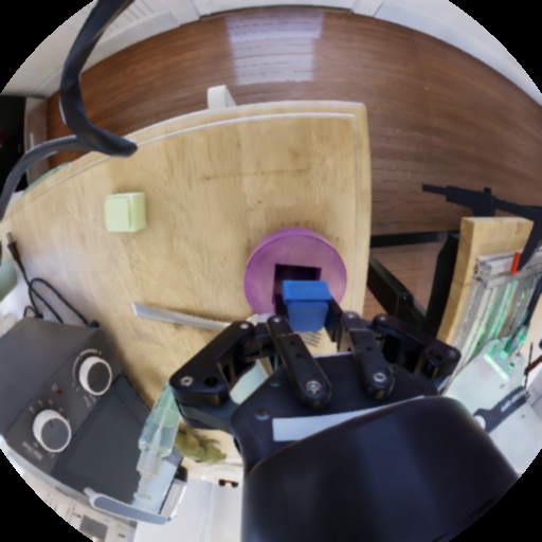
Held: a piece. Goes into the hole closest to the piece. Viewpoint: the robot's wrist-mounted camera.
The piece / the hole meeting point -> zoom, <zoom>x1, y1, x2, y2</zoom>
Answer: <zoom>250, 250, 360, 360</zoom>
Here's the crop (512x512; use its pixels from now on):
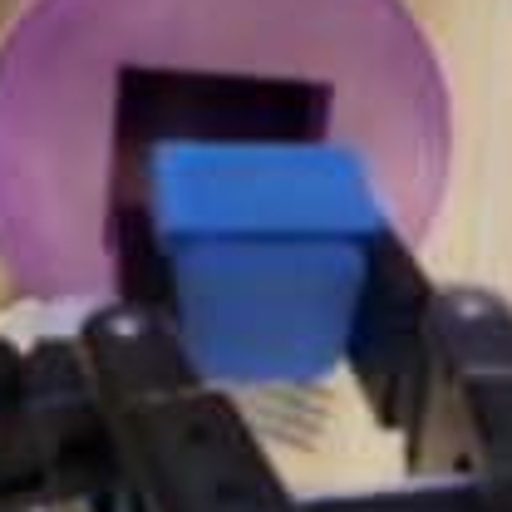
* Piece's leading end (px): [242, 217]
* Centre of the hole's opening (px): [215, 171]
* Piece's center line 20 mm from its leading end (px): [260, 309]
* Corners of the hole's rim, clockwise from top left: [119, 65], [335, 81], [300, 265], [102, 254]
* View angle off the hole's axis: 29 degrees
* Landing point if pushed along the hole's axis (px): [236, 187]
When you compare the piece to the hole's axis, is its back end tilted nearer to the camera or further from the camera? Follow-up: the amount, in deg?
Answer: Further, 14 degrees
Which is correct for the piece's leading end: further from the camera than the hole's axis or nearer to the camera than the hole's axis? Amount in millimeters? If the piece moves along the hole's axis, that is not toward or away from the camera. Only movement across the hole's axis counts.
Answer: Further, 3.9 mm
